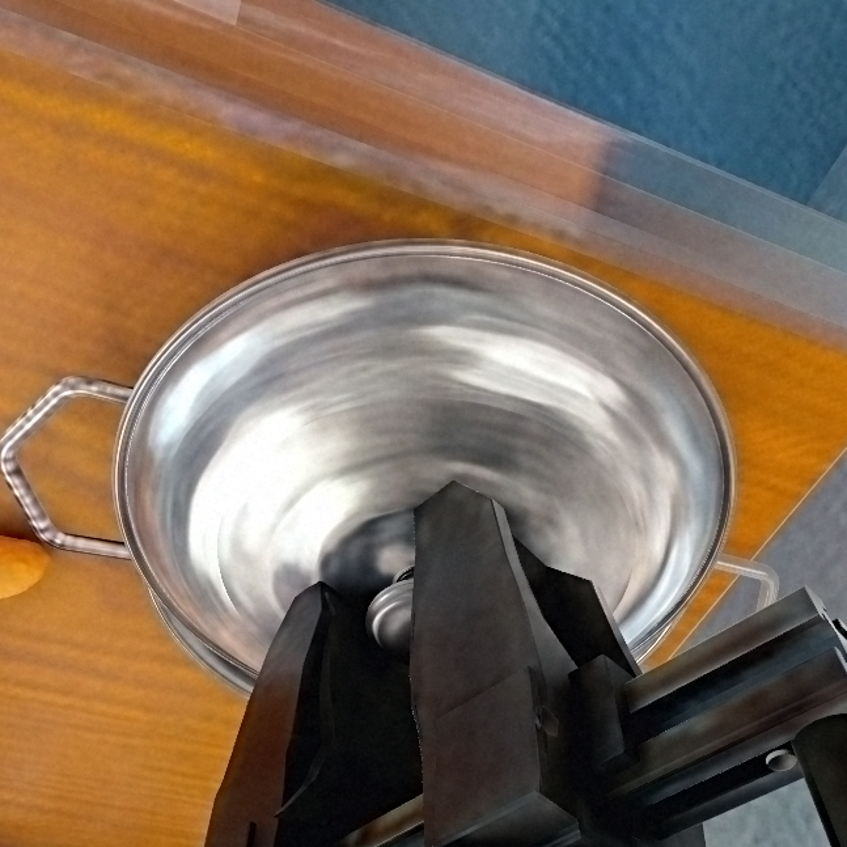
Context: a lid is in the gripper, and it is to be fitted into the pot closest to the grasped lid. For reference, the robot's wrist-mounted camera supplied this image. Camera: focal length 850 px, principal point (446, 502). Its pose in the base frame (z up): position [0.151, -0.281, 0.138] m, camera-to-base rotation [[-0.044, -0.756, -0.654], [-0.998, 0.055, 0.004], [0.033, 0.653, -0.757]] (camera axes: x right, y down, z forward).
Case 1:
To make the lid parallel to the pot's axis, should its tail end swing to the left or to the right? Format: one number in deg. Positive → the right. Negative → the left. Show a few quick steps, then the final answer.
Leading end at (429, 517)
10 mm back along its center line: (428, 561)
If it were straight, that would be at (430, 561)
The difference has a component of 1.4 px to the left
At about 6.65 px/mm, that's 1.4 / 6.65 = 0.2 mm
Its tail end leans asin(0.2 / 10) = 1° that way, so its leading end points to the right
=> 1

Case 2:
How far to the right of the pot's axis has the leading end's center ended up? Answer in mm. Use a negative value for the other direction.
0.9

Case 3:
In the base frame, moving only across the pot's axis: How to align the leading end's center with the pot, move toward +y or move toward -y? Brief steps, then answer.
Move to the right ≈ -0.9 mm, along [-0.04, -1.00, 0.00]
Move further from the camera ≈ 19.6 mm, along [-1.00, 0.04, 0.00]
y: -0.9 × -1.0 + 19.6 × 0.04 = 1.7 mm
=> +y

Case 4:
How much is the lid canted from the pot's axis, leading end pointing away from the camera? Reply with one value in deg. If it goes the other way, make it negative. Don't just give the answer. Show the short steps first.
Leading end at (429, 517)
10 mm back along its center line: (428, 561)
If it were straight, that would be at (430, 561)
The difference has a component of 0.2 px further from the camera
At about 4.73 px/mm, that's 0.2 / 4.73 = 0.0 mm
Its tail end leans asin(0.0 / 10) = 0° that way
=> 0

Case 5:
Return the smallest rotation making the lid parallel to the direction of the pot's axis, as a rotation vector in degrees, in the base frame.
[1, 0, 0]

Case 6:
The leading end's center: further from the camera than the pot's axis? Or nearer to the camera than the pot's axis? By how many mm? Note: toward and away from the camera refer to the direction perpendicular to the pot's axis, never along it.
19.6 mm nearer

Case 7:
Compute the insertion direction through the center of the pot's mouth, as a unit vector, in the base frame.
[0.00, 0.00, -1.00]

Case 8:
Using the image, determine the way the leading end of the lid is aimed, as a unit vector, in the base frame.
[0.00, -0.02, -1.00]

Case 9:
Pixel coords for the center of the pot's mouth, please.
(425, 580)

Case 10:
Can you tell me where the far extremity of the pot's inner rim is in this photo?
(428, 736)

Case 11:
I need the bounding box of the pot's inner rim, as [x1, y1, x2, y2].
[147, 344, 697, 735]

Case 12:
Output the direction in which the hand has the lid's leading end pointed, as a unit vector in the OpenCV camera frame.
[-0.01, -0.66, 0.75]

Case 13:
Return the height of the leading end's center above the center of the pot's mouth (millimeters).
5.2

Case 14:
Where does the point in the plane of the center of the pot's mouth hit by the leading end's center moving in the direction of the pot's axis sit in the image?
(428, 496)

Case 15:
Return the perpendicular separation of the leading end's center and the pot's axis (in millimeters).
19.6
